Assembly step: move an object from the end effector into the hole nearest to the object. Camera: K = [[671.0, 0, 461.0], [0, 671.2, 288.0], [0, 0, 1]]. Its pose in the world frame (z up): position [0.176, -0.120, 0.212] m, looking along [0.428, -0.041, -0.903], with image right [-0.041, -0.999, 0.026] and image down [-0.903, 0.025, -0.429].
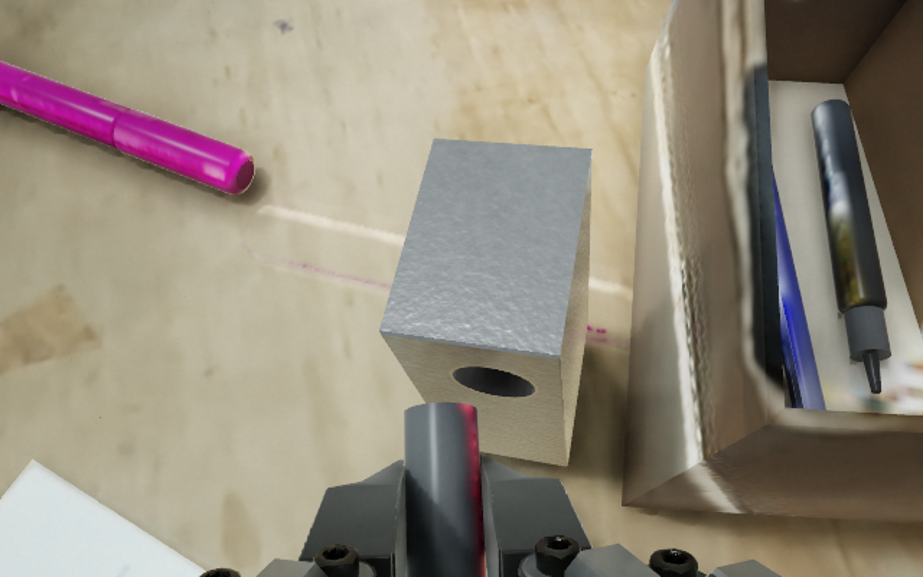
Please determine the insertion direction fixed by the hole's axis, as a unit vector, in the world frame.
[0.97, -0.25, 0.00]
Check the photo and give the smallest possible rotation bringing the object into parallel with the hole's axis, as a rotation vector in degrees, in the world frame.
[0, 1, -15]
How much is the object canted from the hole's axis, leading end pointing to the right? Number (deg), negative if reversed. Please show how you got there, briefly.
Leading end at (440, 411)
30 mm back along its center line: (445, 567)
If it were straight, that would be at (405, 563)
The difference has a component of 39.7 px to the right
At about 5.28 px/mm, that's 39.7 / 5.28 = 7.5 mm
Its tail end leans asin(7.5 / 30) = 14° that way, so its leading end points to the left
Answer: -14
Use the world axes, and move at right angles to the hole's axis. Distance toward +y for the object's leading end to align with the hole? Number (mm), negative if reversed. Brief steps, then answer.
Move to the right ≈ 9.8 mm, along [-0.25, -0.97, -0.03]
Move further from the camera ≈ 2.5 mm, along [0.01, 0.02, -1.00]
y: 9.8 × -0.97 + 2.5 × 0.02 = -9.5 mm
Answer: -9.5
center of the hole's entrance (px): (493, 382)
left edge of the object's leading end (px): (403, 412)
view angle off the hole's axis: 72°
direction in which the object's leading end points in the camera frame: [-0.04, -0.91, 0.41]
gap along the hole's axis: 9.4 mm
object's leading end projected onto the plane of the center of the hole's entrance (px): (450, 369)
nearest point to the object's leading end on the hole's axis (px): (485, 424)
